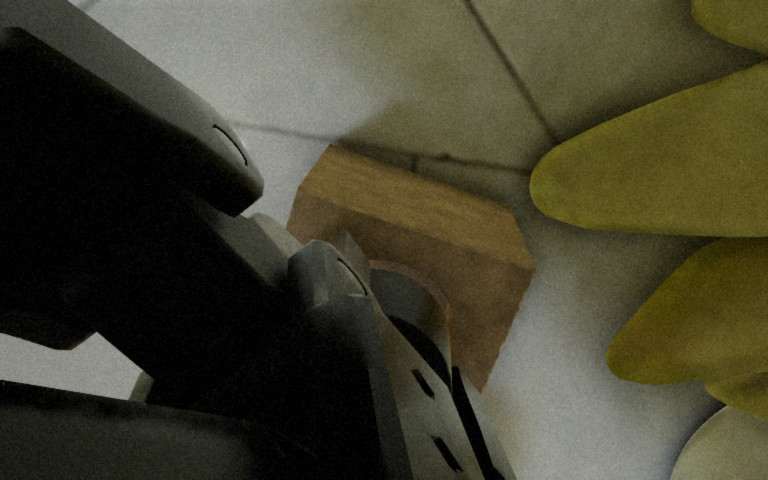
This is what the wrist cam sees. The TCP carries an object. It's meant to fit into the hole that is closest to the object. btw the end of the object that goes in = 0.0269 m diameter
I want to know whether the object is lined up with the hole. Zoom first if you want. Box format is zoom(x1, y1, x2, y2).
zoom(210, 130, 560, 480)
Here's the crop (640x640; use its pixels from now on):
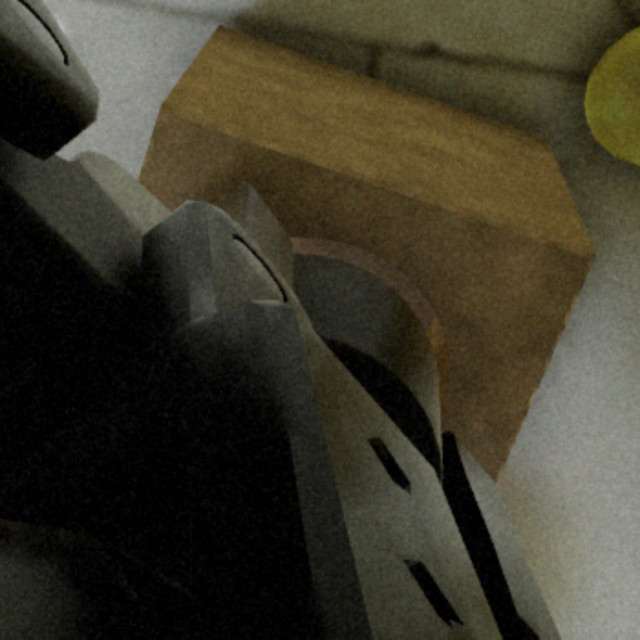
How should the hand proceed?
Swing the object's back end 4° away from the camera, pivoting on its leading end. Shift the object 6.6 mm away from the camera. Then guide it straight in.
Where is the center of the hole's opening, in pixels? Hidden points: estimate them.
(305, 372)
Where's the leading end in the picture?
(301, 381)
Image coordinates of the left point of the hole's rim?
(162, 350)
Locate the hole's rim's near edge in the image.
(326, 237)
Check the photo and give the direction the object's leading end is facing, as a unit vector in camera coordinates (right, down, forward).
[0.05, -0.23, 0.97]
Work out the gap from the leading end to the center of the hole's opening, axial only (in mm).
16.2 mm
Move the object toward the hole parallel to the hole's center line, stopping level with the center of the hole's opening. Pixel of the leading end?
(311, 318)
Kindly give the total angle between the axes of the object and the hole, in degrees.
4°
